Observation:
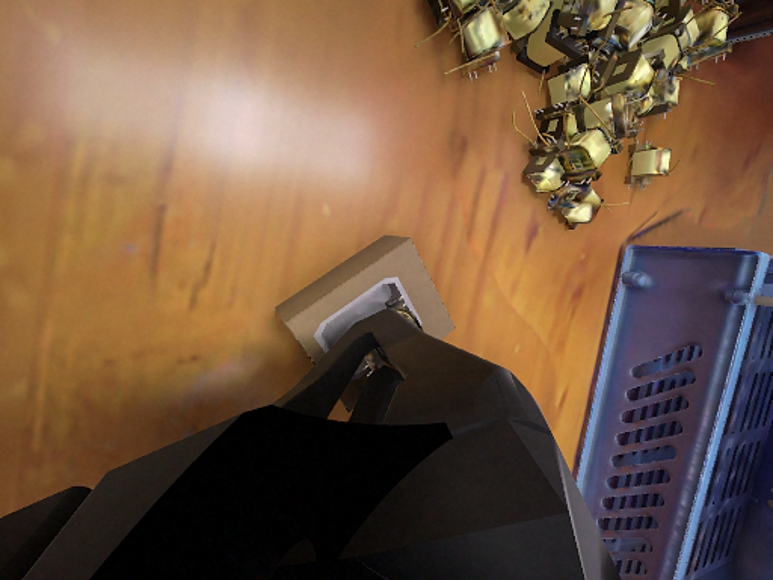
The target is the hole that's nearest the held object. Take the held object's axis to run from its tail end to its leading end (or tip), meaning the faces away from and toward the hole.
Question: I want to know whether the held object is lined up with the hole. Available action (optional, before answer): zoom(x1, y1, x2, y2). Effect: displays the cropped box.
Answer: zoom(270, 230, 460, 420)
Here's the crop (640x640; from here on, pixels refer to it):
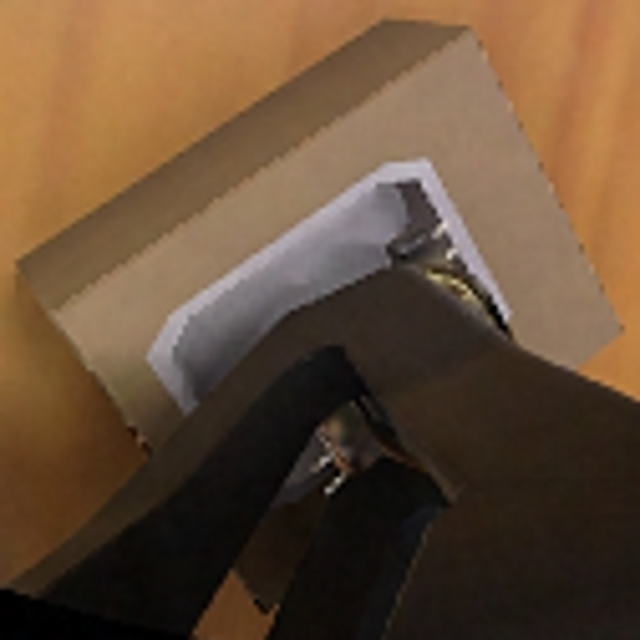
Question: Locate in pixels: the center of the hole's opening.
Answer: [340, 334]
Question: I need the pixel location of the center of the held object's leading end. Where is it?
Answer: [379, 351]
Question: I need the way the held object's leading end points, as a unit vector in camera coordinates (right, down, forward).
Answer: [-0.54, -0.07, 0.84]
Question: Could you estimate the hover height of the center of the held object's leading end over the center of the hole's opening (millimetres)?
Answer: 5 mm
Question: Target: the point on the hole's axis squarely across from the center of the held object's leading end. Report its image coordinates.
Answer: [359, 347]
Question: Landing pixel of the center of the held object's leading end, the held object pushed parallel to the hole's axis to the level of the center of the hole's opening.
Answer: [359, 338]
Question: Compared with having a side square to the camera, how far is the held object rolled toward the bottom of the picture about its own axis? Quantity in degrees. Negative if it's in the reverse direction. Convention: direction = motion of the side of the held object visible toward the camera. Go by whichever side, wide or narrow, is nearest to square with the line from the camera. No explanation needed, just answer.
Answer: -34.6
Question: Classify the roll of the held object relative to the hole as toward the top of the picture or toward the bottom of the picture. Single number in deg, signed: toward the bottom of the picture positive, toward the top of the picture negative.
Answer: 0.7
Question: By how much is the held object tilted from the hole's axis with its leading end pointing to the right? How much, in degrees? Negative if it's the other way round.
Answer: -8.2
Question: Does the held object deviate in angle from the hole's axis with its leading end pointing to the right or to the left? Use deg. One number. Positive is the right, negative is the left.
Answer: -8.2
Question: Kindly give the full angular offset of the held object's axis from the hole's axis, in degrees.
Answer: 9.7°
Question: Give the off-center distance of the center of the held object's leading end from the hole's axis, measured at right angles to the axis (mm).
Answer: 2 mm
